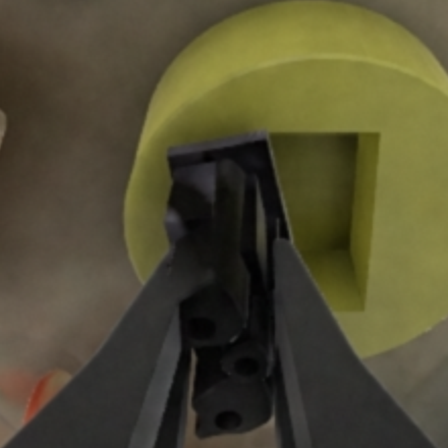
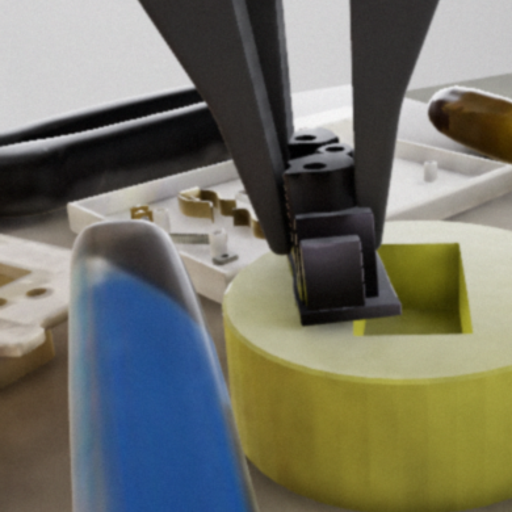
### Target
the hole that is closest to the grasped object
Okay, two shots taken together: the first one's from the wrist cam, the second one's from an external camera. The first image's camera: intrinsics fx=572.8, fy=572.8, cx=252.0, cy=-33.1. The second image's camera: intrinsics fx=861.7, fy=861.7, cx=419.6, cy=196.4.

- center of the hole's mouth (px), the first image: (317, 227)
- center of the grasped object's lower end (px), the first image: (239, 225)
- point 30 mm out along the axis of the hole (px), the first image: (345, 384)
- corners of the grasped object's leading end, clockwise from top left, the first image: (164, 146), (268, 127), (305, 295), (213, 311)
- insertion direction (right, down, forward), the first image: [-0.03, -0.32, 0.95]
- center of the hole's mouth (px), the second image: (411, 283)
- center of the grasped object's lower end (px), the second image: (337, 276)
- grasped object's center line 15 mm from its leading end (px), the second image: (333, 206)
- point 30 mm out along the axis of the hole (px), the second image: (408, 138)
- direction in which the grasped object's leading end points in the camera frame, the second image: [0.01, 0.94, 0.33]
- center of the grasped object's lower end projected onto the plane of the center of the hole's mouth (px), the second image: (337, 281)
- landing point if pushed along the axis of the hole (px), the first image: (239, 220)
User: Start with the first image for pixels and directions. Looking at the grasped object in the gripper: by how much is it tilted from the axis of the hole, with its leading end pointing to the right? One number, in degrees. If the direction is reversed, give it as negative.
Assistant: 0
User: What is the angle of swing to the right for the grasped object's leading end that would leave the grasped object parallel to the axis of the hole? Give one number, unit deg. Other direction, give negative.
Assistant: 0
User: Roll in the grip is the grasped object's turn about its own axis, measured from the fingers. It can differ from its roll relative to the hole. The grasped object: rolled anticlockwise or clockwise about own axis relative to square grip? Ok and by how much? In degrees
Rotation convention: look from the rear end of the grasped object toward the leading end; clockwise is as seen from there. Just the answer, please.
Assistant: 12° anticlockwise
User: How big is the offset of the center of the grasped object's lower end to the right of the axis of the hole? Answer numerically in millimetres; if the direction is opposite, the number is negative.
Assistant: -14.8
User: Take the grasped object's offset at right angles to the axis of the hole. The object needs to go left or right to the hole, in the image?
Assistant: Right
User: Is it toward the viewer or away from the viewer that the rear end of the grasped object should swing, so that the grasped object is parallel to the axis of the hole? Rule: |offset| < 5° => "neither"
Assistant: neither
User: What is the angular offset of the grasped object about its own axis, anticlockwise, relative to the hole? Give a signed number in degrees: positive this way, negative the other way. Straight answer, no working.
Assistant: 12
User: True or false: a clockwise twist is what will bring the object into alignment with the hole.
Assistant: True
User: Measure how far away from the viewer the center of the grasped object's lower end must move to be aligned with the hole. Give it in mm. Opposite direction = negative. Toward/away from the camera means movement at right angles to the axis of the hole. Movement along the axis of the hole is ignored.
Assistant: 3.4
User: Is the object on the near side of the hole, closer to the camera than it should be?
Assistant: Yes
